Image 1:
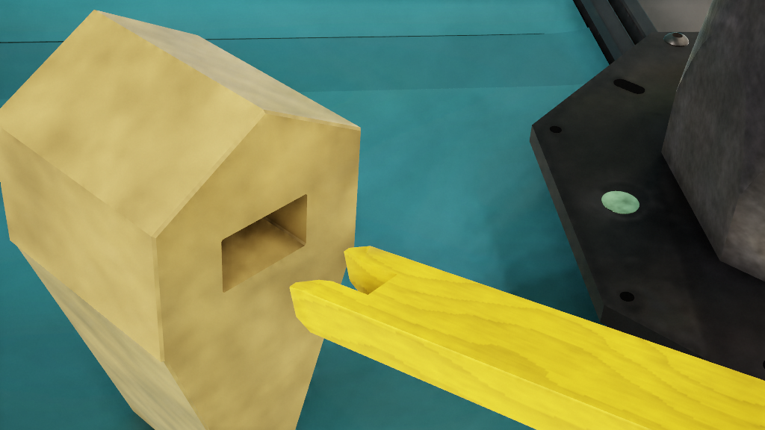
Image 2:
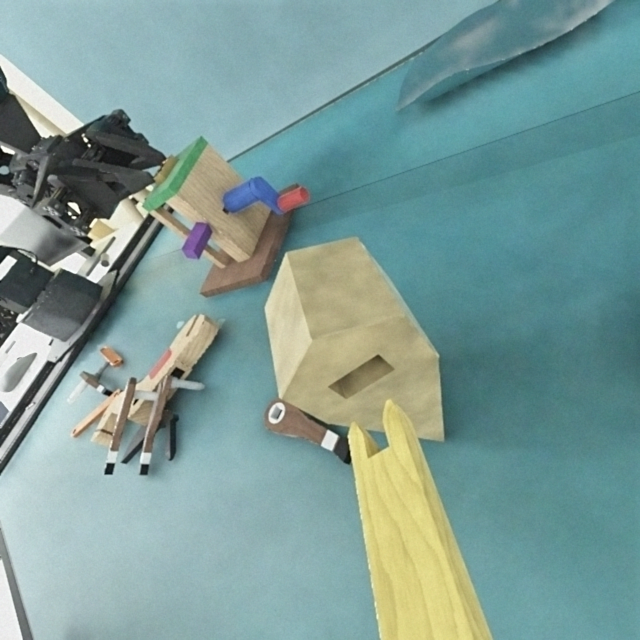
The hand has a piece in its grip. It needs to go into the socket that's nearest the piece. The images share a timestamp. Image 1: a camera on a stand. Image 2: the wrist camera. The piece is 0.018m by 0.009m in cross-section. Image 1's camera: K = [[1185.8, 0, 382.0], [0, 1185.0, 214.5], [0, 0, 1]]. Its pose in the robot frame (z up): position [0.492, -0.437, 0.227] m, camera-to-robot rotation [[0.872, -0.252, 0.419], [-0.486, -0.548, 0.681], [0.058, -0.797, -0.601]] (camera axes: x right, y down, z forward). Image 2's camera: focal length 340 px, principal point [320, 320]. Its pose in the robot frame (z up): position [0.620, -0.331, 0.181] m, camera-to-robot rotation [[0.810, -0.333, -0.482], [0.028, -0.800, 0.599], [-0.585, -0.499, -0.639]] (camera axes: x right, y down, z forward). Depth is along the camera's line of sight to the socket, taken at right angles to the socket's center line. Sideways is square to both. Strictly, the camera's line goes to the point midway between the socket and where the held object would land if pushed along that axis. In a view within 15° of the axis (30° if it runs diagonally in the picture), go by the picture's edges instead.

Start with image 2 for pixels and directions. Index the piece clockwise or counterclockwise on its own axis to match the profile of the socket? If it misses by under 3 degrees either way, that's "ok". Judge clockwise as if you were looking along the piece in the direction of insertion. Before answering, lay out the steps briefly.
Across its leading end, its midline runs from [356, 428] to [397, 403]
Matched to the socket, that would run from [355, 428] to [397, 403]
So it's rolled about 2° counterclockwise
So: ok
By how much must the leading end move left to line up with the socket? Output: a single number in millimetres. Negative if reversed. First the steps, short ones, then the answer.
Leading end at [376, 416], socket at [361, 377]
Gap along the axis ≈ 15.7 mm
Pushed straight in, it lands at [361, 378]
Its miss has a component of 0.3 px left
Scale that way ≈ 2.81 px/mm
Offset = 0.3 / 2.81 = 0.1 mm
So: -0.1
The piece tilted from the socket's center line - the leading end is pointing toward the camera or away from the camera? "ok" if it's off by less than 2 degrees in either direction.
away
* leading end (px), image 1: [322, 281]
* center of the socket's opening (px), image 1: [265, 242]
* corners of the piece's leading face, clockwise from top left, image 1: [286, 285], [350, 244], [356, 277], [294, 319]
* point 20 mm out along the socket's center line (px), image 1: [339, 292]
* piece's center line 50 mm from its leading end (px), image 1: [540, 365]
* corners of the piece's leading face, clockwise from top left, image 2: [349, 422], [390, 397], [403, 409], [362, 433]
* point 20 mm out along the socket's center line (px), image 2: [381, 427]
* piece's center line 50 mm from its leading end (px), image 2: [426, 607]
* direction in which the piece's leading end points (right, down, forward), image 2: [-0.06, -0.51, 0.86]
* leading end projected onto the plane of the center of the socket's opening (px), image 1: [265, 242]
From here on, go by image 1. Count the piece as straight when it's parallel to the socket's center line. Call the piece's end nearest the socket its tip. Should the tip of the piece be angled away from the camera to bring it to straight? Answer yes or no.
no
